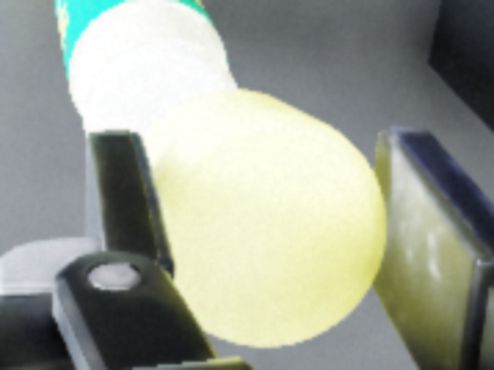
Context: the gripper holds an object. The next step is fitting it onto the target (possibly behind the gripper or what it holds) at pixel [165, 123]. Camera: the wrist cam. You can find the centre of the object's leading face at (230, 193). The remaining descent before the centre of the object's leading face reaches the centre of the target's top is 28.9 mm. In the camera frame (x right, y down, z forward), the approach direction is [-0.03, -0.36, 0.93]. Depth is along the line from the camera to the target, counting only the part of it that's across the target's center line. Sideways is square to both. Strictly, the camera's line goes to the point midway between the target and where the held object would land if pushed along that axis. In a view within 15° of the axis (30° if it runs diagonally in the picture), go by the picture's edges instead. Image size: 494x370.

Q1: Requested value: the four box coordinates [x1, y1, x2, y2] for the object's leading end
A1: [126, 89, 333, 294]

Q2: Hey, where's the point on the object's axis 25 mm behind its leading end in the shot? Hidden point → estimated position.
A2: (263, 226)

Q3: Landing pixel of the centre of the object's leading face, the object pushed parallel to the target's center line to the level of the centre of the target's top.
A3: (200, 121)

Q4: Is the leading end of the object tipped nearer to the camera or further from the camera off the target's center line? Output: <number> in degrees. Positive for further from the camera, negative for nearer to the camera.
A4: 14.0

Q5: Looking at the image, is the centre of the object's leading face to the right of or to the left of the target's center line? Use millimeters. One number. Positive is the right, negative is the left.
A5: 6

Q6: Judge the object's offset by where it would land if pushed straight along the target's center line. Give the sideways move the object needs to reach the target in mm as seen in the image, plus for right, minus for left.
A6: -6 mm
